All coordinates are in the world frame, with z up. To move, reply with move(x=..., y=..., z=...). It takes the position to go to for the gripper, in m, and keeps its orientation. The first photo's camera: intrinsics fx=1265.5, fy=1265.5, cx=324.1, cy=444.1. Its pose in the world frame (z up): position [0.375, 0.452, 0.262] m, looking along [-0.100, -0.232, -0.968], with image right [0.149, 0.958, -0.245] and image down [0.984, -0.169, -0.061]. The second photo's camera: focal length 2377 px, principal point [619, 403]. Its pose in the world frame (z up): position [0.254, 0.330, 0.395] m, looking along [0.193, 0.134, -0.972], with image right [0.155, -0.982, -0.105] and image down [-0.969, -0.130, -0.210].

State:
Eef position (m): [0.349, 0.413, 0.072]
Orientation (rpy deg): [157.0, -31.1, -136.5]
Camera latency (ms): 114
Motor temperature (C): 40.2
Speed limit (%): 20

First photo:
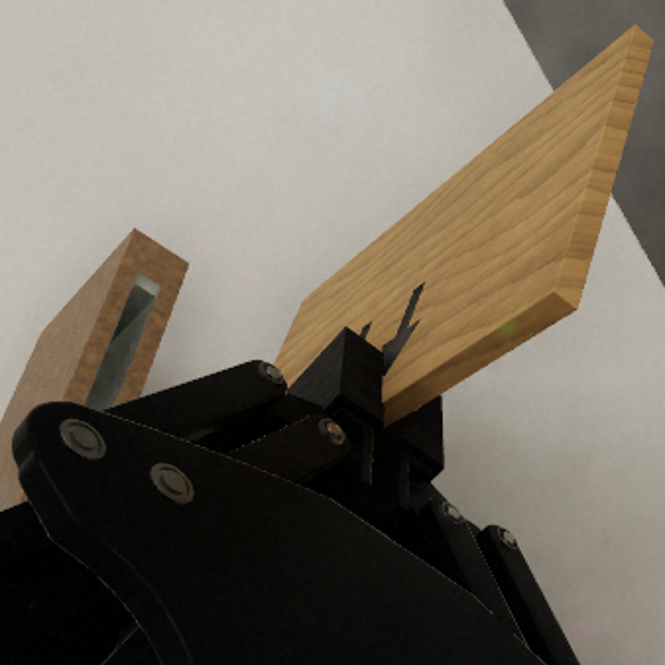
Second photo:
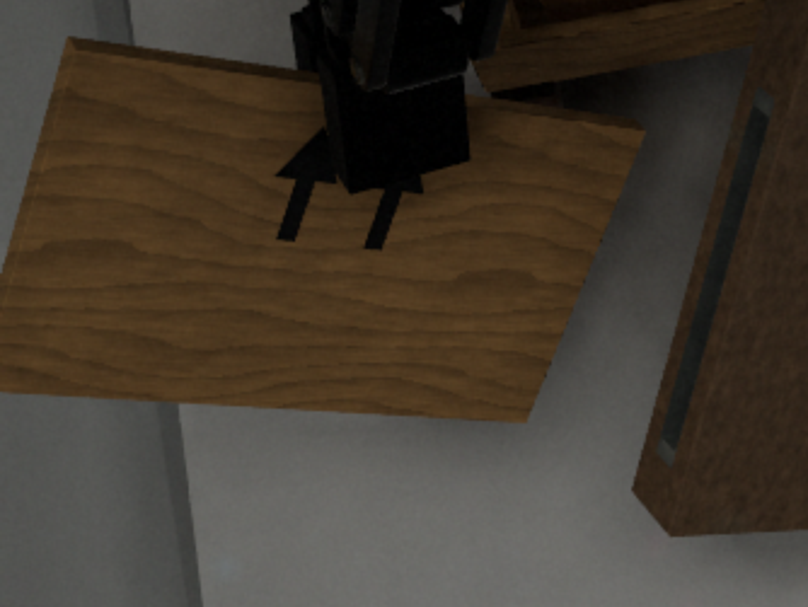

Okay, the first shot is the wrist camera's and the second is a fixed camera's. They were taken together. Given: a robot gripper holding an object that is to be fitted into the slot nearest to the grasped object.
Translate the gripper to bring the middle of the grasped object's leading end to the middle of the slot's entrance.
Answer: move(x=0.345, y=0.390, z=0.092)
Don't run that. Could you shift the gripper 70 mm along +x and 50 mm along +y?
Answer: move(x=0.419, y=0.463, z=0.072)
